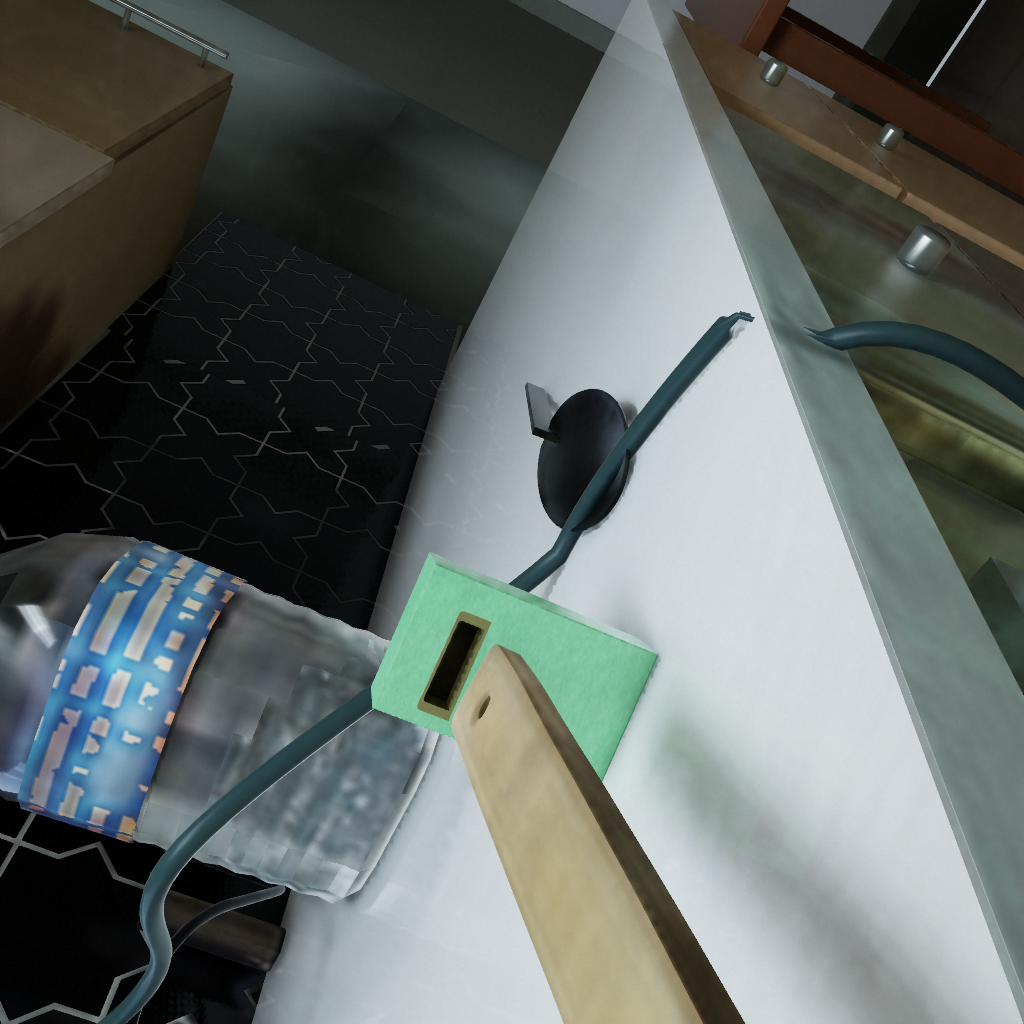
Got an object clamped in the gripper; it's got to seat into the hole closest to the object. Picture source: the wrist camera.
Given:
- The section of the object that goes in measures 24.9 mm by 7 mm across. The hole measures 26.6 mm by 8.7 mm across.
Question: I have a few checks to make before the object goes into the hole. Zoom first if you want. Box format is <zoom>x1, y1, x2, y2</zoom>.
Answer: <zoom>330, 540, 650, 860</zoom>
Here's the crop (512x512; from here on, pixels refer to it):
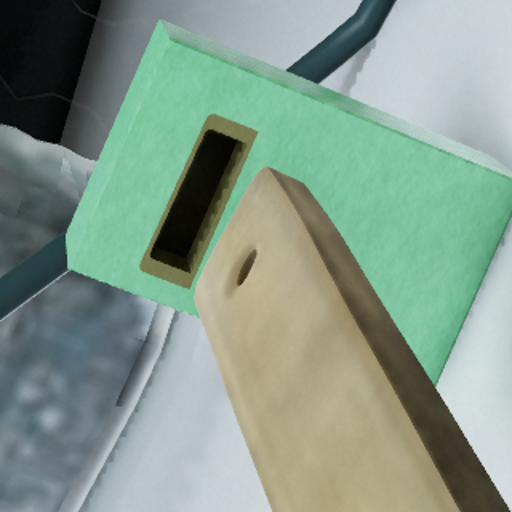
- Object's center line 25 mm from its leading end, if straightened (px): (263, 278)
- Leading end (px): (243, 233)
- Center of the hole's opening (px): (198, 200)
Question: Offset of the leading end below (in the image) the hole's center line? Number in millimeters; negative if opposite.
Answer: -5.4
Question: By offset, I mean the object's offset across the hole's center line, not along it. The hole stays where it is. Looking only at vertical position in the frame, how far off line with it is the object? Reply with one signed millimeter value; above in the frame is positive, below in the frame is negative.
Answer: +5.4 mm
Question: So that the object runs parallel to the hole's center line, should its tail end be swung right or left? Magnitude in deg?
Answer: Left, 1°
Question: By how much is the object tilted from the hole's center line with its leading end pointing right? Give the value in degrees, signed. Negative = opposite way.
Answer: -1
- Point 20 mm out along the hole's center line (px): (208, 228)
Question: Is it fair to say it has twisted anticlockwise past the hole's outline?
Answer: No
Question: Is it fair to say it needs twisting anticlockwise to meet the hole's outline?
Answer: Yes
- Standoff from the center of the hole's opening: 43.3 mm
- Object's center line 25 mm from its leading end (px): (267, 283)
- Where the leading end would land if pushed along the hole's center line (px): (214, 171)
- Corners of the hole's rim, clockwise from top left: (205, 126), (247, 143), (190, 273), (148, 257)
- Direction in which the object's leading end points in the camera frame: [-0.17, -0.13, 0.98]
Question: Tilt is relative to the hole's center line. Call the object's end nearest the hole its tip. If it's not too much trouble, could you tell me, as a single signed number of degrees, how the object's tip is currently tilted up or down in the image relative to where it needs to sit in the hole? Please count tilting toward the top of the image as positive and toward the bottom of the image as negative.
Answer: +2°
